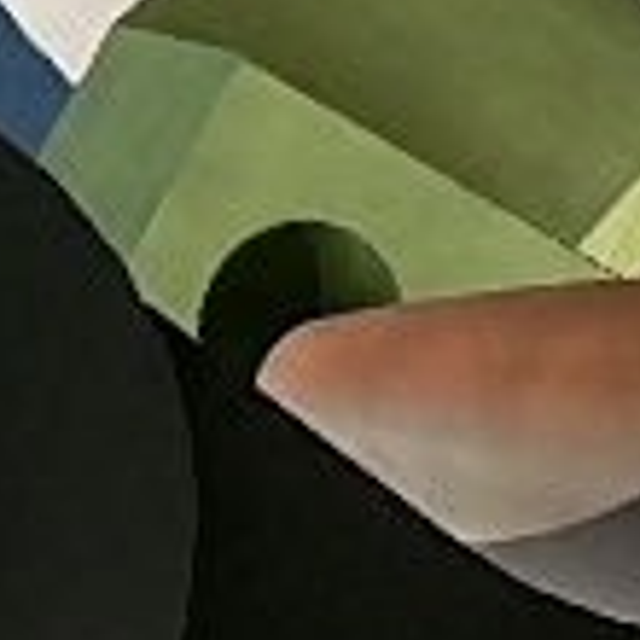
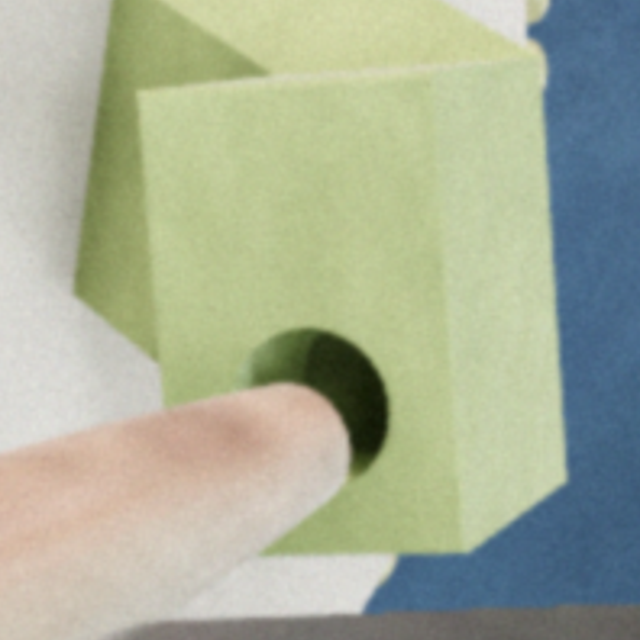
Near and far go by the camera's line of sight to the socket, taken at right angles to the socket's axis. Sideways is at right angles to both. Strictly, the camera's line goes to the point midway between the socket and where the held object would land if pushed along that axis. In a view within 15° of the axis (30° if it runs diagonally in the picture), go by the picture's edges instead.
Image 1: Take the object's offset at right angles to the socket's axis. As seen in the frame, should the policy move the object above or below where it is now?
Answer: Above
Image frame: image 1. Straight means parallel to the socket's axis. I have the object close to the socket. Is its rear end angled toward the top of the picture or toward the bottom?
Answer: Top
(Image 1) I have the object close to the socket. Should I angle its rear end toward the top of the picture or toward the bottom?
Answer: Bottom
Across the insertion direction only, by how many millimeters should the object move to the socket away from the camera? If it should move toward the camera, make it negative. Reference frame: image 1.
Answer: +0.8 mm
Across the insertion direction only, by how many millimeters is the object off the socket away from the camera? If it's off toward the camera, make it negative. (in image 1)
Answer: -0.8 mm
